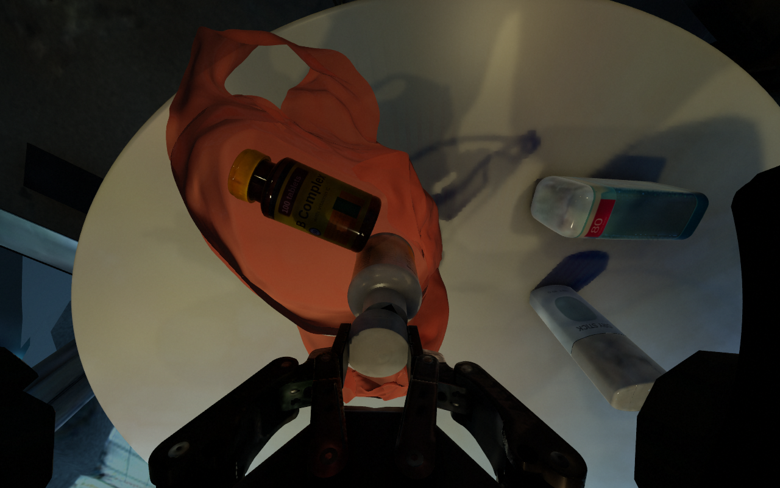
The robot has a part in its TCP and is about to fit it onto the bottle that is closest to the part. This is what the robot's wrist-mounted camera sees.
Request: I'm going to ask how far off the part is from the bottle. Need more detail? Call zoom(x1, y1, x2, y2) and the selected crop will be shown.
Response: zoom(320, 280, 420, 380)
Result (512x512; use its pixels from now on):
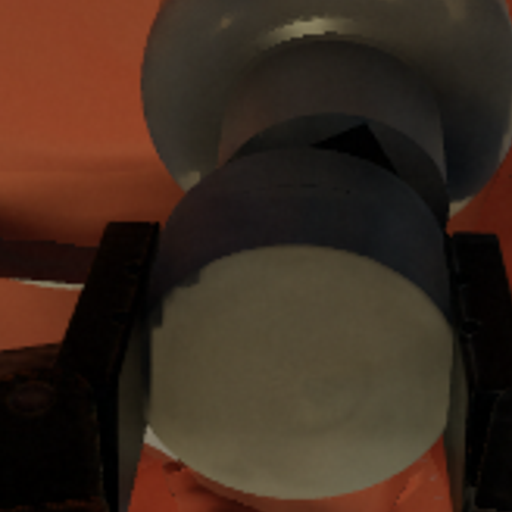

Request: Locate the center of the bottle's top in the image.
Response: x=331, y=211

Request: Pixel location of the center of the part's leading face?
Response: x=302, y=269

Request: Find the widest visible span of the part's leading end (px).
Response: 291 px

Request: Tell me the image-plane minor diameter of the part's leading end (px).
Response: 232 px

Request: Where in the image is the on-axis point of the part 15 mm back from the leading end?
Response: x=298, y=354

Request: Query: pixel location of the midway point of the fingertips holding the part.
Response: x=300, y=293

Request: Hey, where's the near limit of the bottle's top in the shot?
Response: x=333, y=112

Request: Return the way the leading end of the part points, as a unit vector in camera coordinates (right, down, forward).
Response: [0.00, -0.37, 0.93]

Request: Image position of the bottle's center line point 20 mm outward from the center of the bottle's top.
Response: x=330, y=326

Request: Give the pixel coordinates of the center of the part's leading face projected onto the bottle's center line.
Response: x=330, y=225

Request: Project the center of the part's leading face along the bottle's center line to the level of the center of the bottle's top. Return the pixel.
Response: x=303, y=254

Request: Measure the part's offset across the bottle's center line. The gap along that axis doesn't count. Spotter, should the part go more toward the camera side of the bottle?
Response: Yes

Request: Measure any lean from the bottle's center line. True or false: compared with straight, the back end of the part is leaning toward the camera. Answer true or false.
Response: true

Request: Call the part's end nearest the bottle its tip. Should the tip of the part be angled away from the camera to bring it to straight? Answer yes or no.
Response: no
